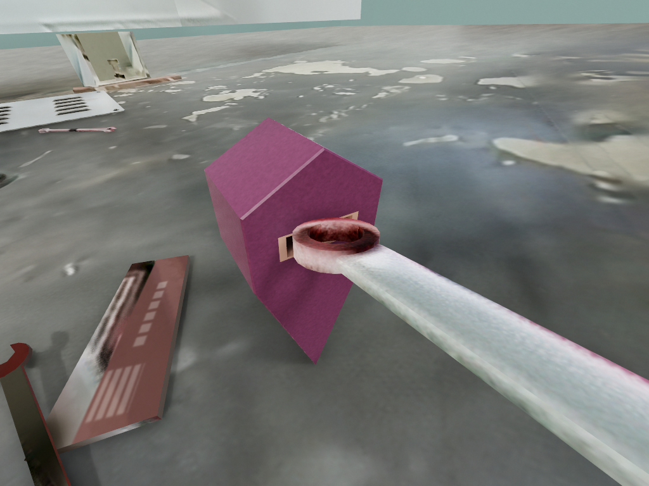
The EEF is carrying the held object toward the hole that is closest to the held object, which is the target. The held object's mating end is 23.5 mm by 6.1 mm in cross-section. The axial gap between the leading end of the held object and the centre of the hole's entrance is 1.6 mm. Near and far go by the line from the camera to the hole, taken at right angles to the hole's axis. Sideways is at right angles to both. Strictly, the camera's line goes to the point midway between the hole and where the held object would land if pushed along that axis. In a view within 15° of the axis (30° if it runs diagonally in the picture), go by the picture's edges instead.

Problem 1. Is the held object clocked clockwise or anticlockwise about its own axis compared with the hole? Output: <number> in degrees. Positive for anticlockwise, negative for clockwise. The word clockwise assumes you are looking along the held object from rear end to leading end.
-5
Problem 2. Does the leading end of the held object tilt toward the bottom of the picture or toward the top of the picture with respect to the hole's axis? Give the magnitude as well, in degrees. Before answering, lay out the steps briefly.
Leading end at [314, 229]
50 mm back along its center line: [469, 323]
If it were straight, that would be at [455, 362]
The difference has a component of 35.6 px toward the top of the picture
At about 5.74 px/mm, that's 35.6 / 5.74 = 6.2 mm
Its rear end leans asin(6.2 / 50) = 7° that way, so its leading end points toward the bottom of the picture
Final answer: Down, 7°
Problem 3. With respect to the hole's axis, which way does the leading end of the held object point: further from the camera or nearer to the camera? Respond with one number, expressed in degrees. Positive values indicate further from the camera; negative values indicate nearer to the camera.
11
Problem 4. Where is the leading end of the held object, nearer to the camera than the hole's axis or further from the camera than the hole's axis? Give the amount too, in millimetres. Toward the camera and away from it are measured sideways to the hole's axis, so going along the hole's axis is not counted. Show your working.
Leading end at [314, 229], hole at [321, 235]
Gap along the axis ≈ 1.6 mm
Pushed straight in, it lands at [311, 226]
Its miss has a component of 13.1 px nearer to the camera
Scale that way ≈ 2.12 px/mm
Offset = 13.1 / 2.12 = 6.2 mm
Final answer: Nearer, 6.2 mm
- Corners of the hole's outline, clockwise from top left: [285, 237], [352, 215], [350, 233], [287, 257]
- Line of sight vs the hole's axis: 49°
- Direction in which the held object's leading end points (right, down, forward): [-0.53, -0.35, 0.77]
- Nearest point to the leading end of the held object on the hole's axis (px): [323, 238]
